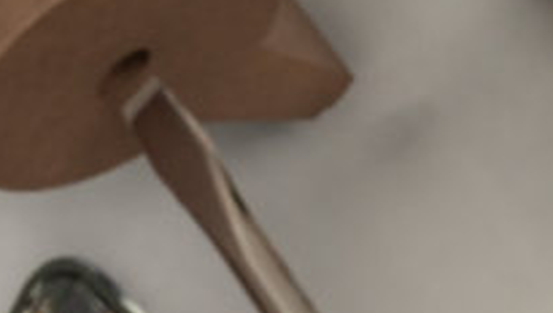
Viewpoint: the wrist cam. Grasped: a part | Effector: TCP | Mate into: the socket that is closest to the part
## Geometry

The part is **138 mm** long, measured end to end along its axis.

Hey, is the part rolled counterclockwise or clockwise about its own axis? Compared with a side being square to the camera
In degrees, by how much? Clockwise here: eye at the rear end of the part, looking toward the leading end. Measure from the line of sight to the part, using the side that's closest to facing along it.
Counterclockwise, 21 degrees
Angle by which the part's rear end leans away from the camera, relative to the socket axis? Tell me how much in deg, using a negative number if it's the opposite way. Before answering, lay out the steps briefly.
Leading end at x=139, y=93
20 mm back along its center line: x=227, y=221
If it were straight, that would be at x=229, y=227
The difference has a component of 5.1 px towards the camera
At about 3.45 px/mm, that's 5.1 / 3.45 = 1.5 mm
Its rear end leans asin(1.5 / 20) = 4° that way, so its leading end points away from the camera
Final answer: -4
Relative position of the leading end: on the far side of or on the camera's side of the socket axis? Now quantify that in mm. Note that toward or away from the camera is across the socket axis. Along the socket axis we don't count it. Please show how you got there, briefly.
Leading end at x=139, y=93, socket at x=123, y=73
Gap along the axis ≈ 3.7 mm
Pushed straight in, it lands at x=123, y=69
Its miss has a component of 2.6 px towards the camera
Scale that way ≈ 4.05 px/mm
Offset = 2.6 / 4.05 = 0.6 mm
Final answer: Camera's side, 0.6 mm
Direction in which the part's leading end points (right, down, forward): [-0.47, -0.72, 0.50]
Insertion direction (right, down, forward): [-0.49, -0.75, 0.44]
